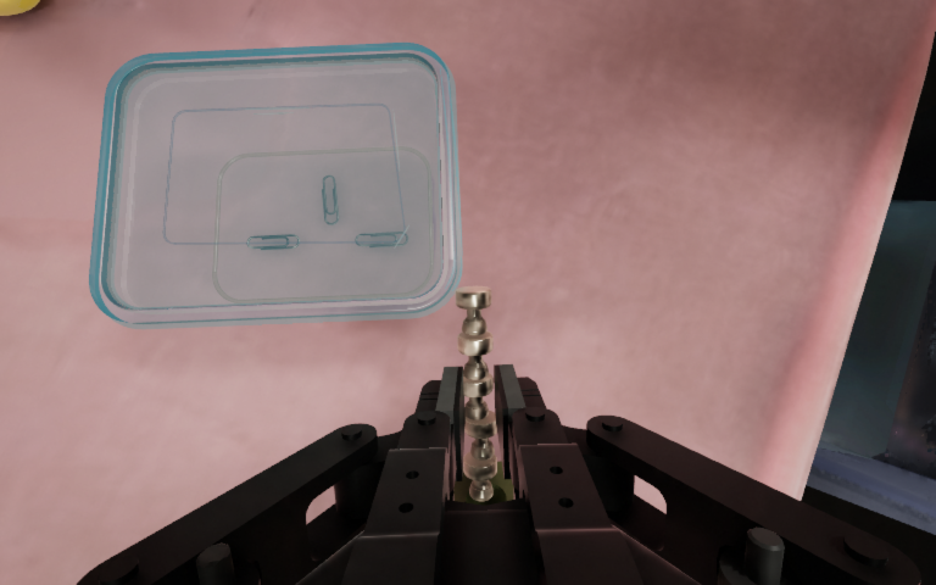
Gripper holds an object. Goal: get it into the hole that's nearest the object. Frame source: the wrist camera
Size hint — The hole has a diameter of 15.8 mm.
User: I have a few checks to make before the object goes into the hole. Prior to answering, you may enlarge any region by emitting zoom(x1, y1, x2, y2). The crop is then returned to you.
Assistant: zoom(370, 370, 550, 550)
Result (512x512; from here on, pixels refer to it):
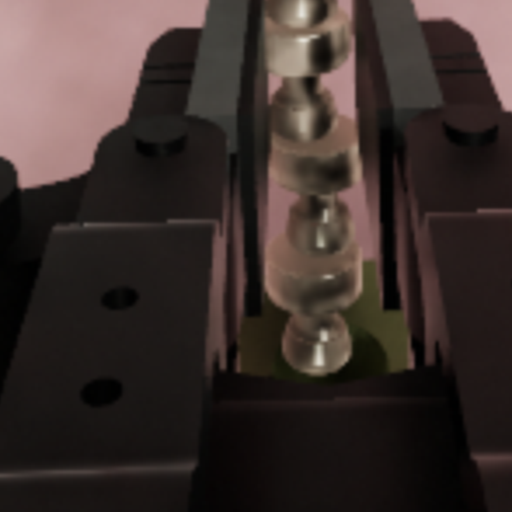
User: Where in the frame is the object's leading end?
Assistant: (317, 358)
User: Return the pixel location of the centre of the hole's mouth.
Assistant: (330, 366)
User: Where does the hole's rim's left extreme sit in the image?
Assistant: (272, 368)
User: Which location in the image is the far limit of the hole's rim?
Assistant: (329, 320)
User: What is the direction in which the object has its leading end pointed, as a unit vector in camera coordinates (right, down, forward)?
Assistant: [0.04, 0.98, 0.19]
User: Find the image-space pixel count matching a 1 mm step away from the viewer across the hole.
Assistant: 6.2
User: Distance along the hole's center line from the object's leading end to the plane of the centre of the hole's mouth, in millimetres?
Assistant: 1.5 mm
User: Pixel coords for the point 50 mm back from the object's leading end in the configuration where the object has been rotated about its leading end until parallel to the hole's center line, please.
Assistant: (307, 51)
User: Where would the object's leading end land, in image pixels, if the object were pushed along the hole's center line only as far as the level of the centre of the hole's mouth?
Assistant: (317, 366)
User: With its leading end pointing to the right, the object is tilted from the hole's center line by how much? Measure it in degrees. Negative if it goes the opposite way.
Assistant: 0
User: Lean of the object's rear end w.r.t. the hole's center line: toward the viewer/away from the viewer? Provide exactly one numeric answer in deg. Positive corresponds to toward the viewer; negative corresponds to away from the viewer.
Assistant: -12
